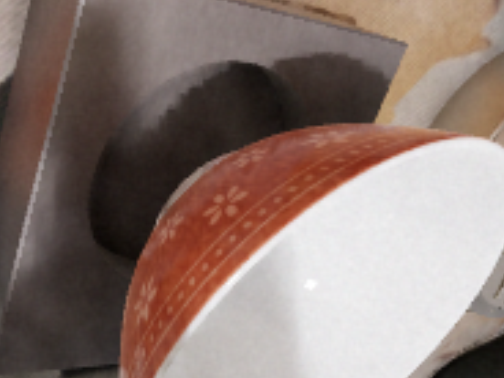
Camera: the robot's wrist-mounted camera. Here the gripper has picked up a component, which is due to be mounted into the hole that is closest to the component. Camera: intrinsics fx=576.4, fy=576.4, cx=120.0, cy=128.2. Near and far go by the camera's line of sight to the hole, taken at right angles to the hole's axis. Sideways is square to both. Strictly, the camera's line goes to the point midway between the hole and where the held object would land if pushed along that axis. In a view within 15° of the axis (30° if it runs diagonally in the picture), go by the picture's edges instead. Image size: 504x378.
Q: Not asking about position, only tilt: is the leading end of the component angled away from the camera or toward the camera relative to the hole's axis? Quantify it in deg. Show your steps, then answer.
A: If it were straight, the component would be seen about 46° from end-on
It's seen about 56° from end-on
Its tail end leans 56 - 46 = 10° away from the camera, so its leading end points toward the camera
So: toward, 10°
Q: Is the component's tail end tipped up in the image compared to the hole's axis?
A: no
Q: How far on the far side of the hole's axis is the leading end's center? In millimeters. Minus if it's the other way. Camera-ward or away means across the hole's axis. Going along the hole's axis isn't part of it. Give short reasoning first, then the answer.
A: Leading end at [219, 214], hole at [207, 182]
Gap along the axis ≈ 4.6 mm
Pushed straight in, it lands at [211, 206]
Its miss has a component of 18.8 px away from the camera
Scale that way ≈ 2.46 px/mm
Offset = 18.8 / 2.46 = 7.6 mm
So: +7.6
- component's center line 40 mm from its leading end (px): [315, 316]
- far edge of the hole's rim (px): [267, 240]
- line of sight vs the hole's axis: 43°
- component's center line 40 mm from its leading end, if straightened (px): [309, 302]
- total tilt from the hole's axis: 10°
